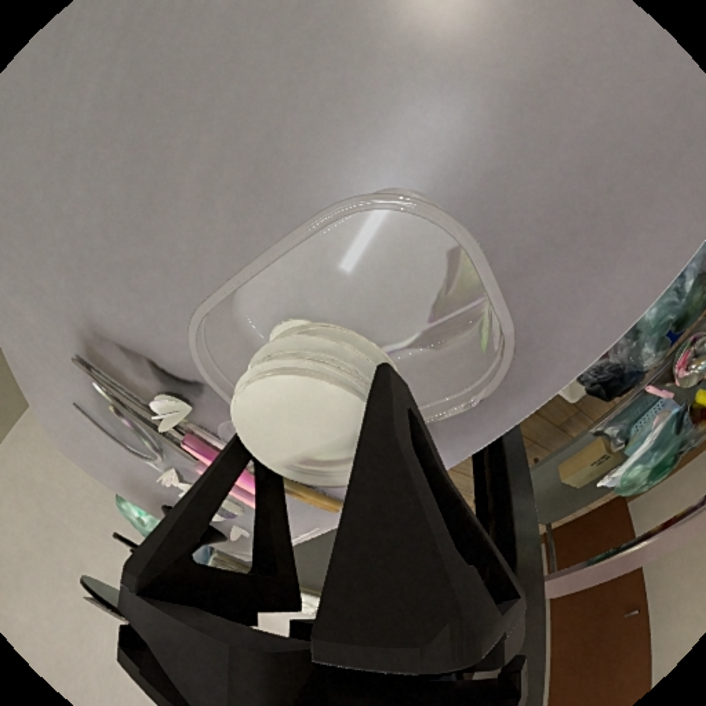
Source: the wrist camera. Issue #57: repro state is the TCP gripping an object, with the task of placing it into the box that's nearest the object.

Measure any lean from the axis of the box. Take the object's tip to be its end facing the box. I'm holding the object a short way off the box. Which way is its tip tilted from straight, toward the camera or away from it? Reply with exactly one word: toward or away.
away

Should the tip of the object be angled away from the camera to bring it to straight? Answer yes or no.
no
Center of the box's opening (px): (331, 364)
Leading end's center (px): (327, 381)
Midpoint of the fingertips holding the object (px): (318, 402)
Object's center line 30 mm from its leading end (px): (305, 439)
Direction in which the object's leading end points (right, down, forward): [0.17, -0.53, 0.83]
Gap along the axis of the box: 9.2 mm
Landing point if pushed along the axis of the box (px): (332, 365)
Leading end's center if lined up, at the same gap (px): (326, 379)
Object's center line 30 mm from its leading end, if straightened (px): (306, 445)
